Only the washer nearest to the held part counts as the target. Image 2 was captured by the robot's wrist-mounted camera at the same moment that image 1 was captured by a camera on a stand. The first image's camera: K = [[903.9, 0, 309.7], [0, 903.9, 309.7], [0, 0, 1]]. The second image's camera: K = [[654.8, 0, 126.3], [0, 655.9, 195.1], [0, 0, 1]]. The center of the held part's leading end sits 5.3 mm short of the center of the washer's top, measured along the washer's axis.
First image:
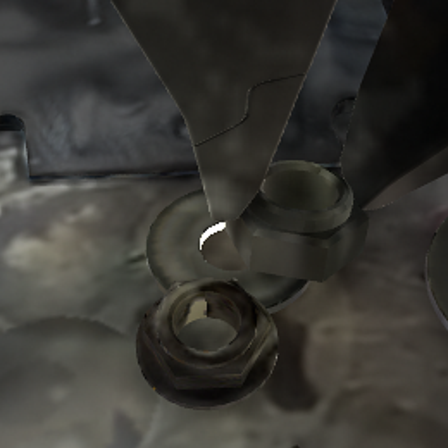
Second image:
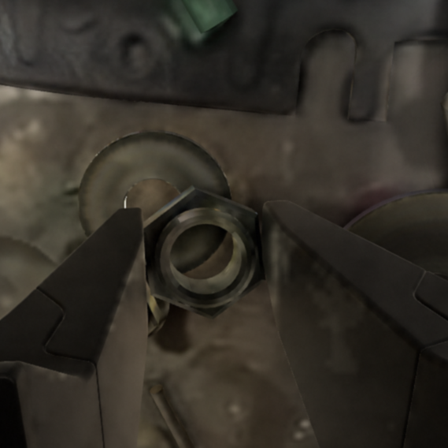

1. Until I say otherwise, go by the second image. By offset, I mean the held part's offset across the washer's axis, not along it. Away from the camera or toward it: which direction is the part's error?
Away from the camera.
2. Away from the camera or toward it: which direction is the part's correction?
Toward the camera.
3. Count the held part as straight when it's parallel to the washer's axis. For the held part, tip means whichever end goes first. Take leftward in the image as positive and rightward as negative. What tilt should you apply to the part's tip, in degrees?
-4°
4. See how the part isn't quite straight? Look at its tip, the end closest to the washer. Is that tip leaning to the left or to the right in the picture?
Left
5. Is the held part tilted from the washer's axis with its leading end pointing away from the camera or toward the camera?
Away
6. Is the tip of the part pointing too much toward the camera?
No
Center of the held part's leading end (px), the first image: (293, 240)
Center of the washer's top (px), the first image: (232, 244)
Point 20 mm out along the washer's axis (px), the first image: (235, 156)
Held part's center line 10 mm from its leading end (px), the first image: (300, 188)
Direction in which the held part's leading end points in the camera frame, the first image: [-0.13, 0.76, 0.64]
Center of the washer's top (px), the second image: (153, 208)
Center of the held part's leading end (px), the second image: (200, 247)
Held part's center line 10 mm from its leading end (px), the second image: (205, 259)
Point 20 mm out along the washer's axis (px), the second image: (143, 250)
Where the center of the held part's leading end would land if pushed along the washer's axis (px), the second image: (200, 236)
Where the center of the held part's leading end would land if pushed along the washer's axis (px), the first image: (291, 261)
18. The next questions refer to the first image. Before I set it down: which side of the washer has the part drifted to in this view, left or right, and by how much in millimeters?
Right, 10.0 millimeters
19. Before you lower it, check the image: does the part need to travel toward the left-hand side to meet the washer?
Yes
